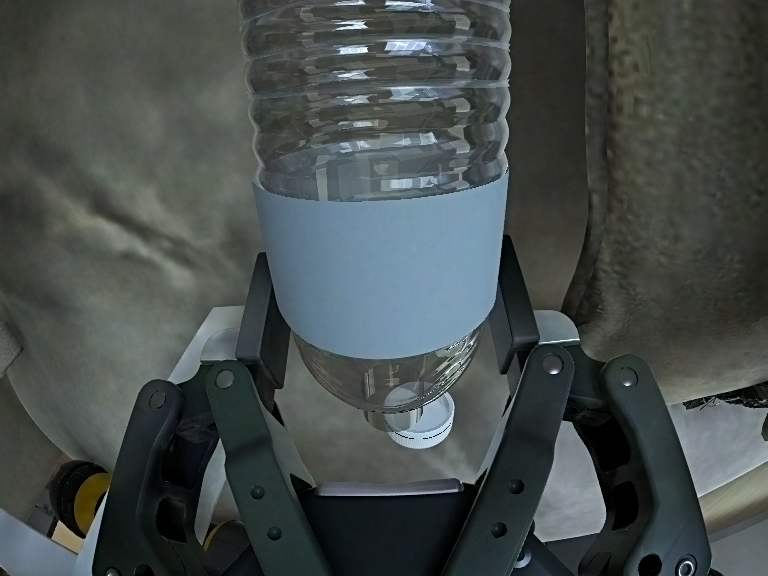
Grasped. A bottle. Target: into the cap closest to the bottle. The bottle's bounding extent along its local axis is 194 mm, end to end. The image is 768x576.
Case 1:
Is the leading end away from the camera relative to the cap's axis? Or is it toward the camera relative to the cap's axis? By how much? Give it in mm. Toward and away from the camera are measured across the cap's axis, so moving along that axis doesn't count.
Toward, 2 mm

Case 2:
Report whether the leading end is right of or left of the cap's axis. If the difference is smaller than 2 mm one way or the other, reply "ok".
Left

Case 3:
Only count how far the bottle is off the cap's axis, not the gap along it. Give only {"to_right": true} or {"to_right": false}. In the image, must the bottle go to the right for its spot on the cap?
{"to_right": true}

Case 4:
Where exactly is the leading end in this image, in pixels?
(393, 408)

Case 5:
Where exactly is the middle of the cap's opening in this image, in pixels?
(418, 405)

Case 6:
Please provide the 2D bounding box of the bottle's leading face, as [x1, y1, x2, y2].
[363, 387, 423, 432]

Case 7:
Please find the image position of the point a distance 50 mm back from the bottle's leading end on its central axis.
(387, 301)

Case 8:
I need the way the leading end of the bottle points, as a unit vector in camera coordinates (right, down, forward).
[0.05, 0.85, 0.53]

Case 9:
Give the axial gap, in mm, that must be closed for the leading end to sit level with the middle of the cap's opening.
1 mm

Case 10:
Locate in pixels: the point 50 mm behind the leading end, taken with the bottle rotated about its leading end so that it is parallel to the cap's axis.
(387, 302)
